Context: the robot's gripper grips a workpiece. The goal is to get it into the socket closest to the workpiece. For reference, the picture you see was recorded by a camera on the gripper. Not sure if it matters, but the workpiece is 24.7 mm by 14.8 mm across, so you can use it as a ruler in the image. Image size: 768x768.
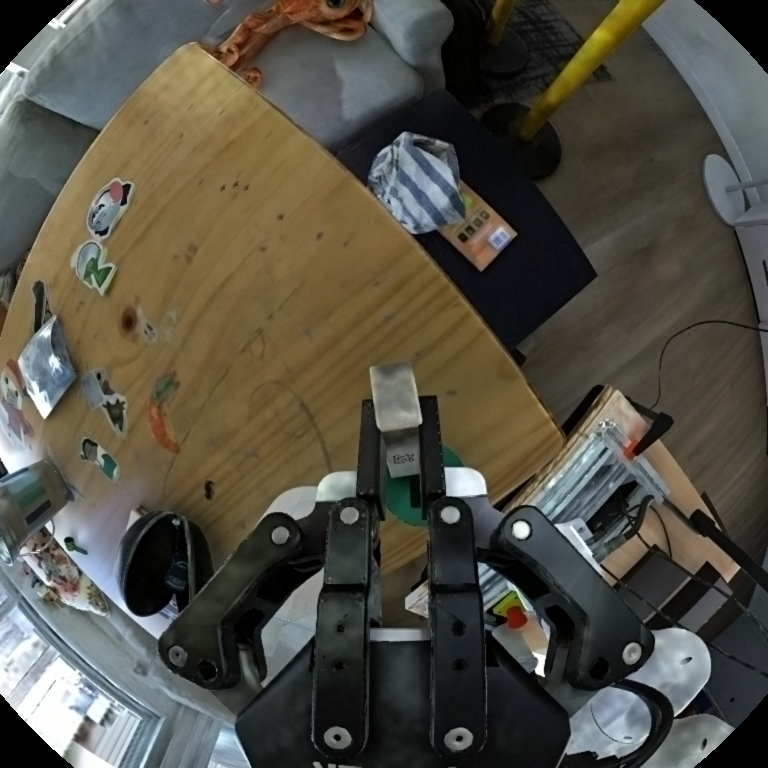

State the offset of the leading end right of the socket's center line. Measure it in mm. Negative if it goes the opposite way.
-12

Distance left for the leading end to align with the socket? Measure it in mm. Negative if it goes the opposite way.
-12

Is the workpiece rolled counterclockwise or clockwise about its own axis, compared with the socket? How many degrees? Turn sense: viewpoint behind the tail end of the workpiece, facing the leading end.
counterclockwise, 7°

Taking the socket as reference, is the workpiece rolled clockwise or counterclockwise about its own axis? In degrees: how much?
counterclockwise, 7°

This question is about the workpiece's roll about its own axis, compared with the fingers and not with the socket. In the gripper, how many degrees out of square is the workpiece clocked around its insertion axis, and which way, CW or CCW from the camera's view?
7° CCW

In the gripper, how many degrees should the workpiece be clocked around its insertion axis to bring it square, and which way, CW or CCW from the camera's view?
7° CW

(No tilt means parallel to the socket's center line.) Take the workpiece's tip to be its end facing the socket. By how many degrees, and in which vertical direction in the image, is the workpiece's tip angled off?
5° down

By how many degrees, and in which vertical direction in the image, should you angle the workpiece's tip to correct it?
5° up

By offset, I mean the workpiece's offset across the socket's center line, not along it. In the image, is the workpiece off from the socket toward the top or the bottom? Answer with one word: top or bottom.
top

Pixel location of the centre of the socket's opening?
(424, 483)

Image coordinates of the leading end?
(402, 454)

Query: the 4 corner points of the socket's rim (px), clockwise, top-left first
(408, 460), (438, 458), (440, 506), (410, 507)

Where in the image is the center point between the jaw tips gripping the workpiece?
(401, 414)

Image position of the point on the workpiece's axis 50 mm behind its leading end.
(398, 421)

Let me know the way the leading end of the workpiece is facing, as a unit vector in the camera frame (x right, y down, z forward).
[0.08, 0.45, 0.89]

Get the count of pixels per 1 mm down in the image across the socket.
1.9

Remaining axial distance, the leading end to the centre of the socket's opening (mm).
Unclear when looking along the axis: probably 0 to 16 mm. A look from the side would help.

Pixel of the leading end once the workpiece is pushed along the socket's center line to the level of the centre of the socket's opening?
(402, 454)

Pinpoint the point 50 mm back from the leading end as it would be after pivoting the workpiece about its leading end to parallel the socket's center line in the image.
(400, 431)
